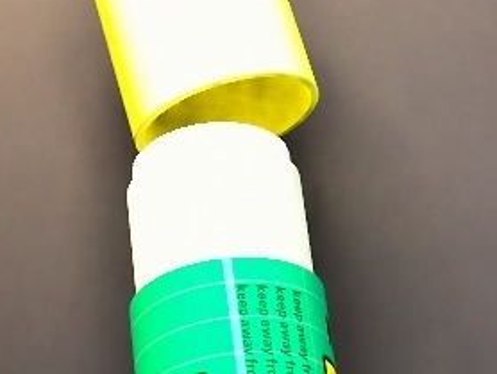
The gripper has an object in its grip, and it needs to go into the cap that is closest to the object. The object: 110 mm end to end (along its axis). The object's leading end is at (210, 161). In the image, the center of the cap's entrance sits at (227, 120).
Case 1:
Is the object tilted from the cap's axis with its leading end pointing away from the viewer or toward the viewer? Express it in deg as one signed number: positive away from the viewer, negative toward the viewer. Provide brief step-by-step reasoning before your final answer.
If it were straight, the object would be seen about 68° from end-on
It's seen about 60° from end-on
Its back end leans 68 - 60 = 8° toward the viewer, so its leading end points away from the viewer
Answer: 8
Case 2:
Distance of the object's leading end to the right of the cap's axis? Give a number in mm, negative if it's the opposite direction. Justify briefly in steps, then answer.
Leading end at (210, 161), cap at (227, 120)
Gap along the axis ≈ 5.6 mm
Pushed straight in, it lands at (200, 129)
Its miss has a component of 28.1 px to the left
Scale that way ≈ 6.34 px/mm
Offset = 28.1 / 6.34 = 4.4 mm
Answer: -4.4
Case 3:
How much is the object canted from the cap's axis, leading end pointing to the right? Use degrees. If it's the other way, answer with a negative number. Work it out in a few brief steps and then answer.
Leading end at (210, 161)
30 mm back along its center line: (230, 335)
If it were straight, that would be at (263, 338)
The difference has a component of 30.6 px to the left
At about 6.66 px/mm, that's 30.6 / 6.66 = 4.6 mm
Its back end leans asin(4.6 / 30) = 9° that way, so its leading end points to the right
Answer: 9
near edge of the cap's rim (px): (217, 85)
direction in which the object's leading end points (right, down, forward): [-0.09, -0.82, 0.57]
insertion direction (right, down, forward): [-0.26, -0.85, 0.47]
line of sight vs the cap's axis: 67°
